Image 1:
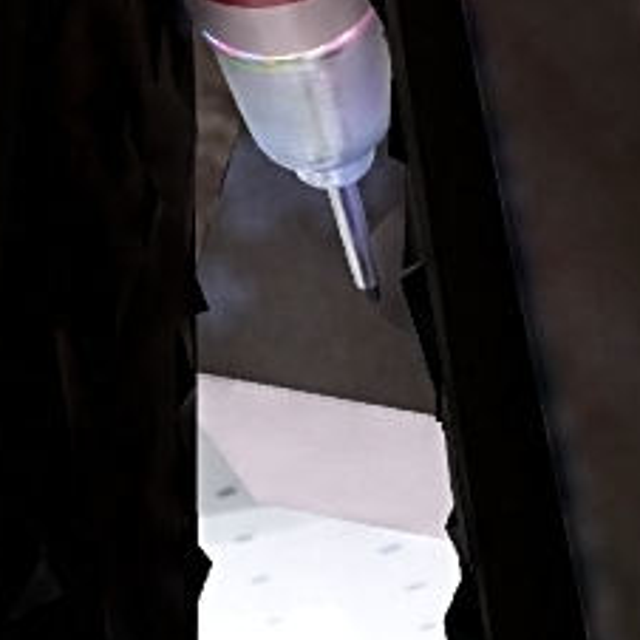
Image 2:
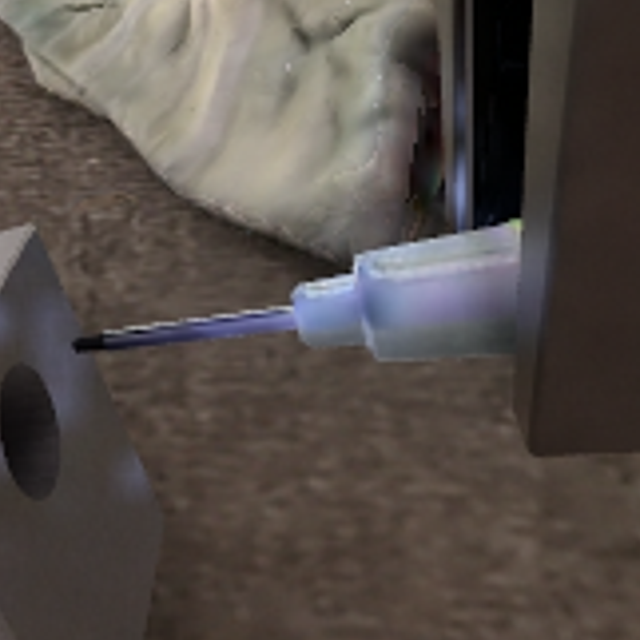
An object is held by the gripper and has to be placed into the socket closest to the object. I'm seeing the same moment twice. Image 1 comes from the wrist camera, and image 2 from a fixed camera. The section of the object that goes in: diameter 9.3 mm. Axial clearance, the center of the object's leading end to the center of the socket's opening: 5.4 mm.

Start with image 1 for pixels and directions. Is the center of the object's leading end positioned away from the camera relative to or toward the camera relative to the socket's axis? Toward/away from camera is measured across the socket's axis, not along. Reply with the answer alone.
Toward
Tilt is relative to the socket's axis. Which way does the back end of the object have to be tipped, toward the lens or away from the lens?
Toward the lens
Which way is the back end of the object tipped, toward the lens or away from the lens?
Away from the lens
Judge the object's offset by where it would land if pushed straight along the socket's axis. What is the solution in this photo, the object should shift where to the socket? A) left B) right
B
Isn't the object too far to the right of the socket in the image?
No
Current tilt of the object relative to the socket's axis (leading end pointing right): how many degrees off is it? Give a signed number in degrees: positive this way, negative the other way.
1
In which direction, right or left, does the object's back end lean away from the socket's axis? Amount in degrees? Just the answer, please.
Left, 1°
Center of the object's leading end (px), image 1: (372, 298)
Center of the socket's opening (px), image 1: (442, 264)
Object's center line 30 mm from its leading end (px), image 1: (305, 51)
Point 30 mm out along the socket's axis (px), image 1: (422, 71)
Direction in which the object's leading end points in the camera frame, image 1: [0.09, 0.63, 0.77]
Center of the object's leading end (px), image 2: (72, 346)
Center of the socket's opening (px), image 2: (31, 430)
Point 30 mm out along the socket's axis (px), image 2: (391, 382)
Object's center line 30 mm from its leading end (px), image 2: (451, 297)
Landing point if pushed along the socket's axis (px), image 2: (19, 356)
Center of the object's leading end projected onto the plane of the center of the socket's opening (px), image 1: (378, 323)
